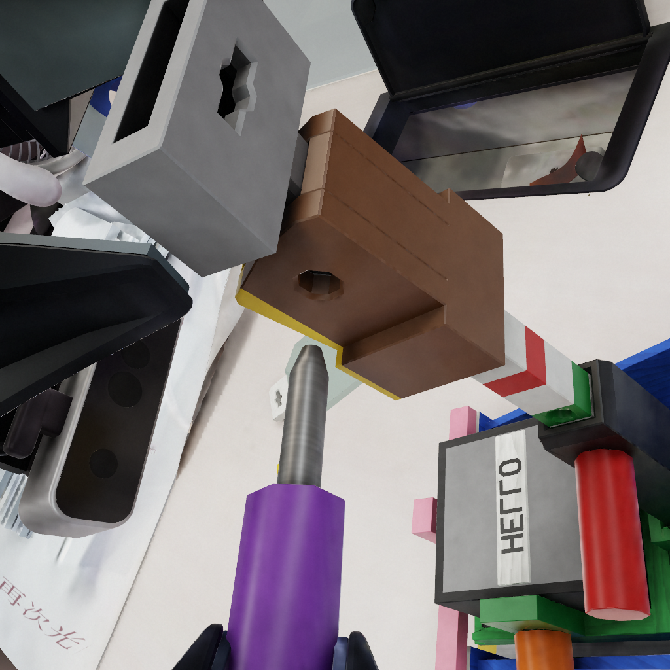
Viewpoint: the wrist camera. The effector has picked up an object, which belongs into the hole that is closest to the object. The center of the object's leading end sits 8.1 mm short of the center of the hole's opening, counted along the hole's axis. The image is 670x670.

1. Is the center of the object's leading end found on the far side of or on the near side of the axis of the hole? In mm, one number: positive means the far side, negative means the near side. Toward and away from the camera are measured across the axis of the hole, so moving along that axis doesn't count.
+9
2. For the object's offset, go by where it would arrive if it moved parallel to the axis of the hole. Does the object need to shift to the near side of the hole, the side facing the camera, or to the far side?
near
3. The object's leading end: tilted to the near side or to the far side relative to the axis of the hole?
far side
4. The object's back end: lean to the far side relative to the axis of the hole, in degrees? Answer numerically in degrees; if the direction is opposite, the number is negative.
-7
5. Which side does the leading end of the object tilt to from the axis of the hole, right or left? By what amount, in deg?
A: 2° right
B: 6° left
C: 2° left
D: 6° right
C
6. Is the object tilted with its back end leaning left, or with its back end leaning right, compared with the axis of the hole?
right
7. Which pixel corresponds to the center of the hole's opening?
(318, 285)
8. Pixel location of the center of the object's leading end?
(311, 349)
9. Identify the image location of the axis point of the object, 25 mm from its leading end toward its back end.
(299, 475)
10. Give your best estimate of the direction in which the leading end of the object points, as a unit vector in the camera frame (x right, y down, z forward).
[0.06, -0.79, 0.60]
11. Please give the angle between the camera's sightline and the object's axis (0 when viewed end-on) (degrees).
54
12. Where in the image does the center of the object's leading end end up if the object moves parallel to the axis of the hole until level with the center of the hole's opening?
(317, 312)
